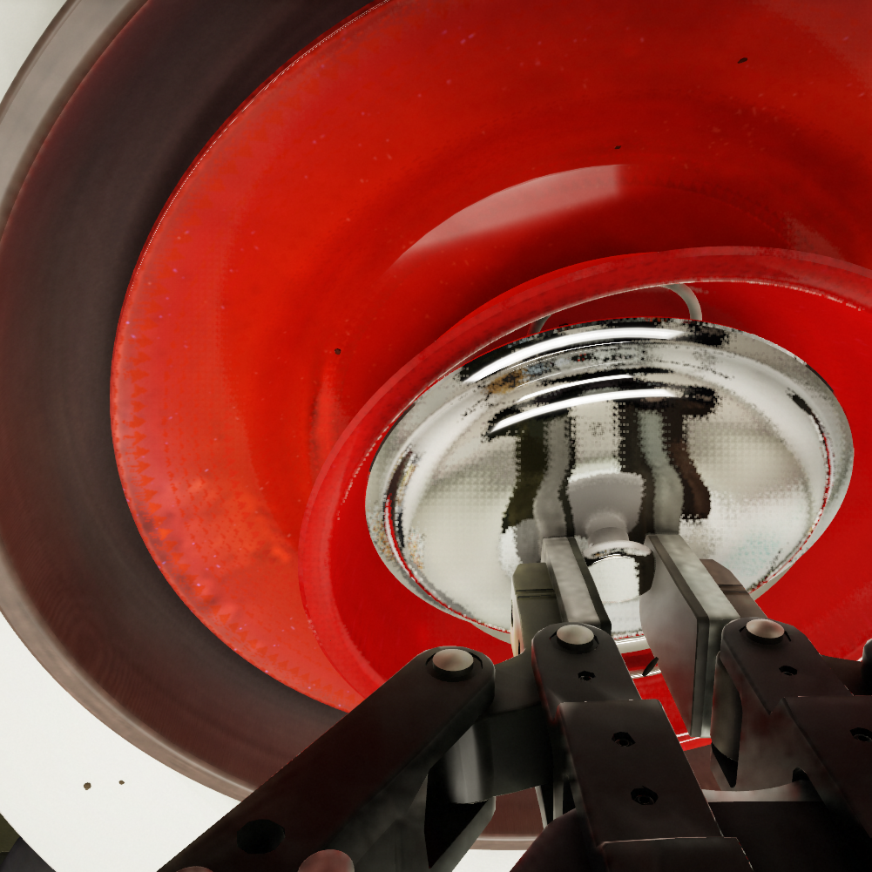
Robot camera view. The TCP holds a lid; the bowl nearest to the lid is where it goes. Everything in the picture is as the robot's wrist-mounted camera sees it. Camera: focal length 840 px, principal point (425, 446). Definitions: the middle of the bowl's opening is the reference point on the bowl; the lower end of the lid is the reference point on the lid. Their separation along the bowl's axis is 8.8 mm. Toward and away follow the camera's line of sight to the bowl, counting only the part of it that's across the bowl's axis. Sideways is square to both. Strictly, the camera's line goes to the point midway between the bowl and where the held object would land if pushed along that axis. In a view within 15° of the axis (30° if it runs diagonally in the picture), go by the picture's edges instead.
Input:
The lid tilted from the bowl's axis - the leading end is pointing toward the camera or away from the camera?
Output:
toward

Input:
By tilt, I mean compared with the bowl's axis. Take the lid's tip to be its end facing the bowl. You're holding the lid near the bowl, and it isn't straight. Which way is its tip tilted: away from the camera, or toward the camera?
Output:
toward

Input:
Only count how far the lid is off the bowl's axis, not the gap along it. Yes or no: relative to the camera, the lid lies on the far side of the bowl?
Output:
No

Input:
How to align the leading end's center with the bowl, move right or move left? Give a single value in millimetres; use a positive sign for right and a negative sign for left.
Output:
4

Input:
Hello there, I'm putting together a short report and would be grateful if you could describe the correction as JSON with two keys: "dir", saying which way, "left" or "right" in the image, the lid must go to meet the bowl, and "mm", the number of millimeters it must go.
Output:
{"dir": "right", "mm": 4}

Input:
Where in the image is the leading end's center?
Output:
(601, 506)

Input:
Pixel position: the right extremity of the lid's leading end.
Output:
(852, 444)

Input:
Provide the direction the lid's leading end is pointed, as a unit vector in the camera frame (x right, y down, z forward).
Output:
[-0.01, -0.72, 0.70]

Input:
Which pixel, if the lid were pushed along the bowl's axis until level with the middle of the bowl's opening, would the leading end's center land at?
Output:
(591, 478)
